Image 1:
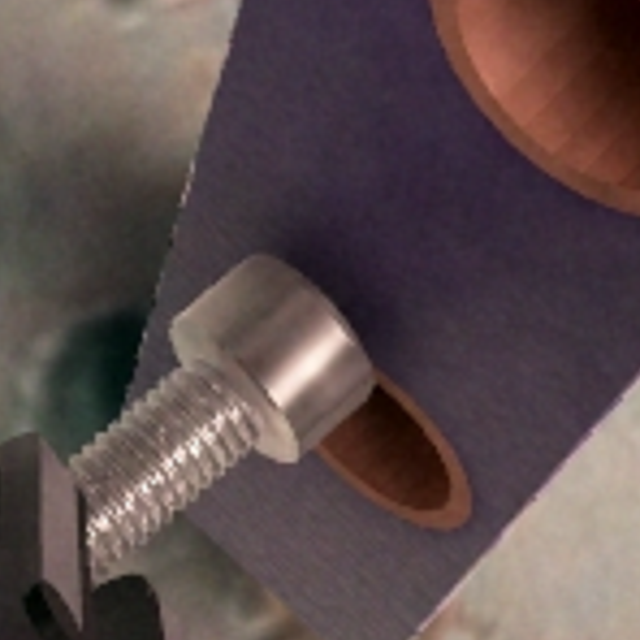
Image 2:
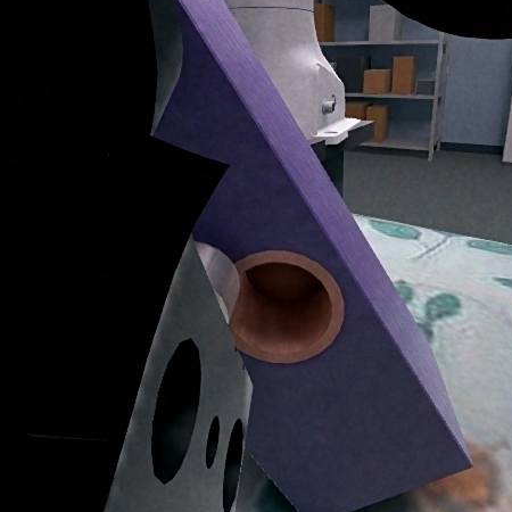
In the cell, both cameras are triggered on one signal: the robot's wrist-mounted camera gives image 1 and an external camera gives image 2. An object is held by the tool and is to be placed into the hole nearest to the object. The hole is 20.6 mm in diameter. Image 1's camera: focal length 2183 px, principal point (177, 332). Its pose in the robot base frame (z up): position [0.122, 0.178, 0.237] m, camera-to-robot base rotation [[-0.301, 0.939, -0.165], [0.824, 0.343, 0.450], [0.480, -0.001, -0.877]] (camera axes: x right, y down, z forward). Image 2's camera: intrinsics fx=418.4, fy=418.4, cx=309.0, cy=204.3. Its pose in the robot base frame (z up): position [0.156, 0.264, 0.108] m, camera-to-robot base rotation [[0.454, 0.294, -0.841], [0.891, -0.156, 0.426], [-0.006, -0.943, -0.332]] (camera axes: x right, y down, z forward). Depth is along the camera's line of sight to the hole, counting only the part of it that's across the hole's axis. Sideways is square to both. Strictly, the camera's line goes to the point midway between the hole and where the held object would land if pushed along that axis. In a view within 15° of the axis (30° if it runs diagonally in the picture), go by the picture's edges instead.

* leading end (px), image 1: (313, 322)
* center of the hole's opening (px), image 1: (365, 431)
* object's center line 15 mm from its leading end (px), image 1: (191, 427)
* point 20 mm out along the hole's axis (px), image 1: (228, 575)
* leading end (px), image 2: (197, 277)
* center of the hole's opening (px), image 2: (278, 309)
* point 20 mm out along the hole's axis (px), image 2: (263, 385)
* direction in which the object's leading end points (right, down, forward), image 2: [0.07, -0.44, 0.89]
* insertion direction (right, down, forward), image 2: [0.04, -0.33, 0.94]
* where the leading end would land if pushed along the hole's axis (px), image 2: (199, 273)
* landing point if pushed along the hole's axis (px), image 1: (323, 312)

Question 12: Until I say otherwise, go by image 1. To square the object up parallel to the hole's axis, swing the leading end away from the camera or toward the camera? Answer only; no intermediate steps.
away

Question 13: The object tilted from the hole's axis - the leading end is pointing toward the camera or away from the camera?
toward

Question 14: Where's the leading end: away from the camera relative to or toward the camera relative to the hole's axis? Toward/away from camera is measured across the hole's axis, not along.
toward

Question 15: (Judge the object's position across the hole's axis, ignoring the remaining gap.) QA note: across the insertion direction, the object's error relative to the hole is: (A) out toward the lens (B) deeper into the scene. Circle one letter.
A

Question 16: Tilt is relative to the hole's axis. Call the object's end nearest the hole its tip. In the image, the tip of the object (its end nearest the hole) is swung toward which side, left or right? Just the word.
right

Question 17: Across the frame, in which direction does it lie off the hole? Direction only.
left

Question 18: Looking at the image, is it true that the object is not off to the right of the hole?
Yes
